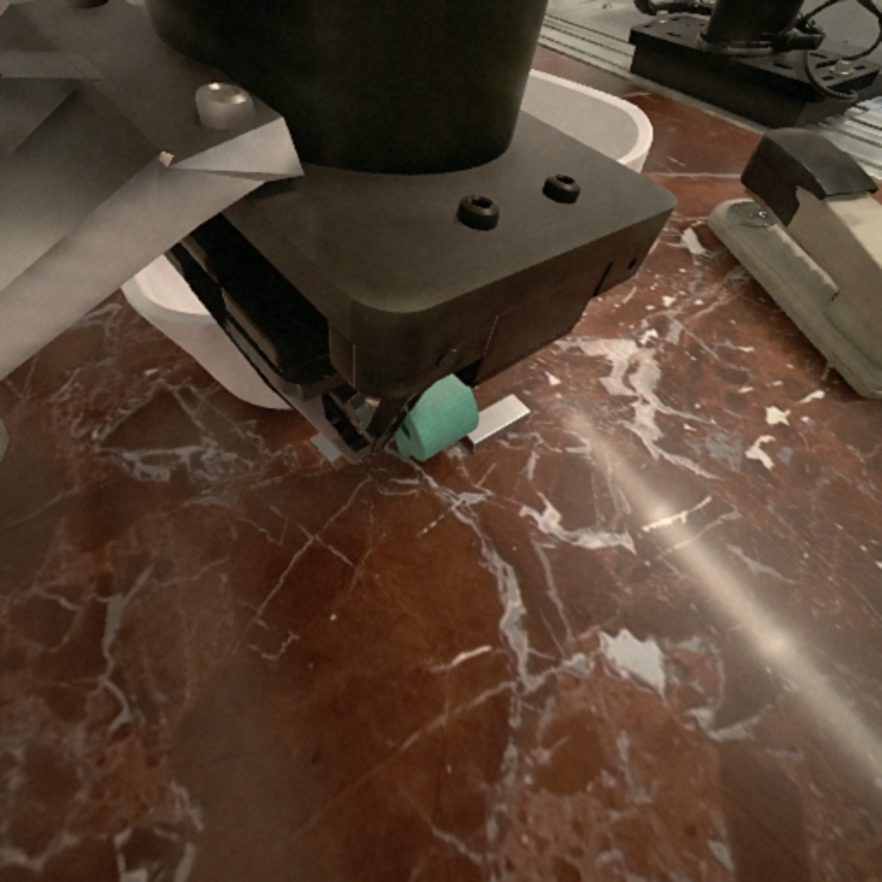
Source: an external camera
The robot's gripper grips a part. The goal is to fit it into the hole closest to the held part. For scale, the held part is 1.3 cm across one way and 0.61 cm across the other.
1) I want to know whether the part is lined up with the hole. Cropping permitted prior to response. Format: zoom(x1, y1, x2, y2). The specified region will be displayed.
zoom(280, 340, 460, 520)
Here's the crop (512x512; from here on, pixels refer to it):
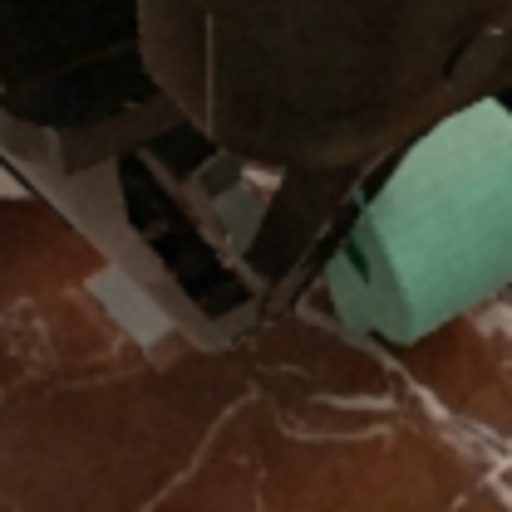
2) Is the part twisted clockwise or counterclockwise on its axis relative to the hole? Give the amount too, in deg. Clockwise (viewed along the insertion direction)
counterclockwise, 13.2°
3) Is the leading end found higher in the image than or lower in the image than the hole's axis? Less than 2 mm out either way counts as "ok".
higher
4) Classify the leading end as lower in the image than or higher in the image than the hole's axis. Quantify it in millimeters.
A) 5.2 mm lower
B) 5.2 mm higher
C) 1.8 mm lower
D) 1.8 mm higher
B
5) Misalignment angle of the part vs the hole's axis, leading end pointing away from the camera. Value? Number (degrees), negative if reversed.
4.2
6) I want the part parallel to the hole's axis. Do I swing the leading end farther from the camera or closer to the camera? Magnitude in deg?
closer, 4.2°
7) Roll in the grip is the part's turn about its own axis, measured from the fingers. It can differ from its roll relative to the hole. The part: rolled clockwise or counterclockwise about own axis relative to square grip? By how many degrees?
counterclockwise, 7.8°
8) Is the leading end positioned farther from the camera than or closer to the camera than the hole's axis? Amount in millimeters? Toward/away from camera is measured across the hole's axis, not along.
Hard to tell from this view: somewhere between 7.0 mm closer and 5.0 mm farther. A closer look or another angle would help.
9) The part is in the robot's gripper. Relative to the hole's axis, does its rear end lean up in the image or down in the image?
down
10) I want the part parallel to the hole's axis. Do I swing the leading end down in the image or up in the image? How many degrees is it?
down, 7.5°
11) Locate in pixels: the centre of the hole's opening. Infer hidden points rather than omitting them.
[336, 230]
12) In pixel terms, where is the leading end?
[270, 220]
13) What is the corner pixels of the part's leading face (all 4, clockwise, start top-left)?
[235, 178], [297, 234], [306, 262], [246, 207]
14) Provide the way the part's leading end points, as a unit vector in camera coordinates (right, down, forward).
[0.73, -0.60, 0.33]
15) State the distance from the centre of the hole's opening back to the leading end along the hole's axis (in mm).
6.2 mm
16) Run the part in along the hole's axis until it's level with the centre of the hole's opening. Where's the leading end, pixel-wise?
[312, 197]
